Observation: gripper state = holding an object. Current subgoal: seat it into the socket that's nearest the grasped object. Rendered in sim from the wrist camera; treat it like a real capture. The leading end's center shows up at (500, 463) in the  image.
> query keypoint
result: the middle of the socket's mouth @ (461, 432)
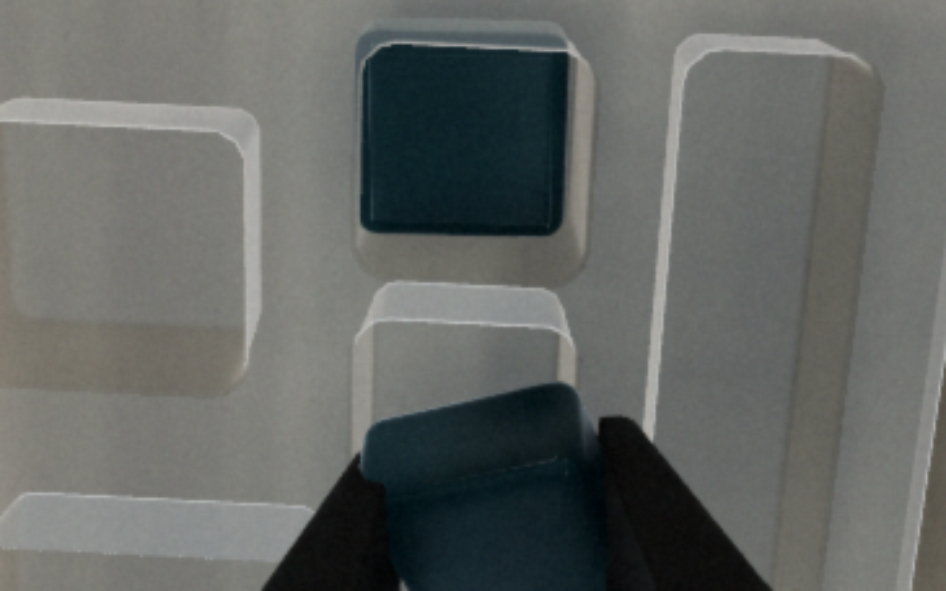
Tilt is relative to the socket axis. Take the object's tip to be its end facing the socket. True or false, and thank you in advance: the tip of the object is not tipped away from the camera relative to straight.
True
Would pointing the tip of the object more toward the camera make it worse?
Yes
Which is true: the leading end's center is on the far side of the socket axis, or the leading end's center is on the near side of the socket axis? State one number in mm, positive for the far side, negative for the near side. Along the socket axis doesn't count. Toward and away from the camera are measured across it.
-0.6
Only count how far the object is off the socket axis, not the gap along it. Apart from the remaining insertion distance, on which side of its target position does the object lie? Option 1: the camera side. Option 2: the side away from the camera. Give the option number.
1
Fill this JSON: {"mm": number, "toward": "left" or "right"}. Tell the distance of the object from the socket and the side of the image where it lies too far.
{"mm": 3.8, "toward": "right"}
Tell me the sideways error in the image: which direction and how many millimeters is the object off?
Right, 3.8 mm
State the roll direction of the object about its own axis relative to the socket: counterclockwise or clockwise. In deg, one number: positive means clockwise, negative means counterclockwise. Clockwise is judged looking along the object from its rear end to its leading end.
-21
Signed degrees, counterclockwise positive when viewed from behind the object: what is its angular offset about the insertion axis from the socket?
+21
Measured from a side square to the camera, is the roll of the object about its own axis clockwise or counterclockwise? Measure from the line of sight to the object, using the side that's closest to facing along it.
Counterclockwise
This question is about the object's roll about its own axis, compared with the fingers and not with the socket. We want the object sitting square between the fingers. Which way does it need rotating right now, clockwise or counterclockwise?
It needs rotating clockwise, by 18°.
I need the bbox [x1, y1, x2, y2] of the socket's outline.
[347, 319, 581, 541]
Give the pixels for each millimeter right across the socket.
10.1
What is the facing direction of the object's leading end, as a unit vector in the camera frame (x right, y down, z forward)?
[0.03, -0.53, 0.85]
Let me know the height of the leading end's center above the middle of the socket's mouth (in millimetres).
6.3
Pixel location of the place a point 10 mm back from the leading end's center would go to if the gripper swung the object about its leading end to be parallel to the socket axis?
(500, 528)
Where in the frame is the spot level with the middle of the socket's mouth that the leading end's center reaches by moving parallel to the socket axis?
(500, 428)
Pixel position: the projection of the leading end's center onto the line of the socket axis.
(459, 468)
